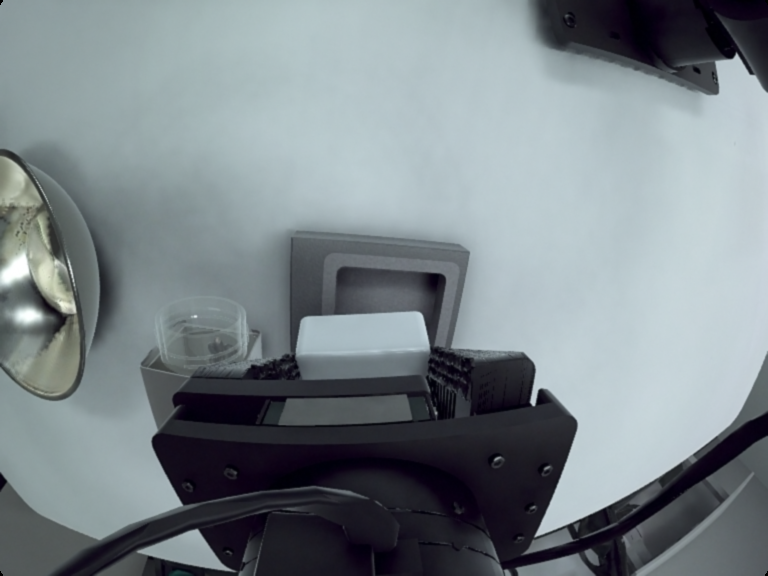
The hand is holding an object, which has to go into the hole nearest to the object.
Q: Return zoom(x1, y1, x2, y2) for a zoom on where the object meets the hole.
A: zoom(210, 200, 500, 490)
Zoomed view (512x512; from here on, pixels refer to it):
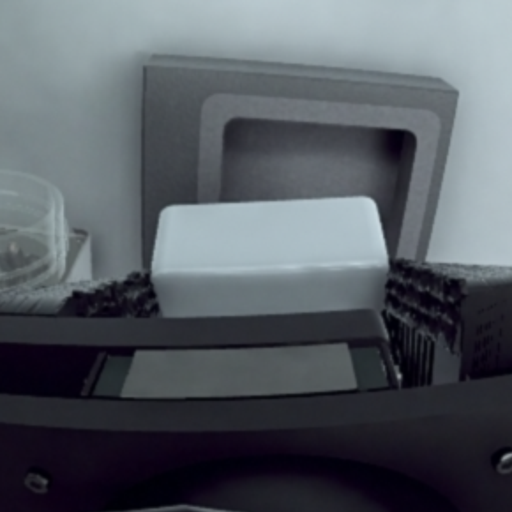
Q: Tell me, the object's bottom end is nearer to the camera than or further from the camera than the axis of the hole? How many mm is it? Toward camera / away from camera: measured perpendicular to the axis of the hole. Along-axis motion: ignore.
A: 10 mm further
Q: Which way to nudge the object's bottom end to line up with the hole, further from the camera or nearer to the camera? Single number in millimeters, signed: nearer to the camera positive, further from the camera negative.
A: 10
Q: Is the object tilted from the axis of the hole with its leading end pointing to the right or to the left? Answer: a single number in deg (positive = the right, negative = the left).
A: 4
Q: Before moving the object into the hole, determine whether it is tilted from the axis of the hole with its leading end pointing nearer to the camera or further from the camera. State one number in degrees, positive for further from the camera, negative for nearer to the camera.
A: -17
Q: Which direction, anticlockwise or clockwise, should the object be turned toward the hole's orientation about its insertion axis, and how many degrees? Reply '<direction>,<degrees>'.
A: clockwise,8
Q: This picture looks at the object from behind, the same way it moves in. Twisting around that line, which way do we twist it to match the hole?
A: Clockwise.
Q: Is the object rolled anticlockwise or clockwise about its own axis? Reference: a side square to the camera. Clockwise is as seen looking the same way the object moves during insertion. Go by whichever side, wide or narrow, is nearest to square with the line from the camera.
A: Anticlockwise
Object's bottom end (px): (272,273)
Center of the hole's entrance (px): (313,213)
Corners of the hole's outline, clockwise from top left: (223,116), (419,130), (388,294), (214,288)
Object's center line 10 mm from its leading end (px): (273,299)
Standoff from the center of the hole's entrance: 15 mm
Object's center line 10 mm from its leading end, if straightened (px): (274,291)
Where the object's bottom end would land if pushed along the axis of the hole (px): (270,249)
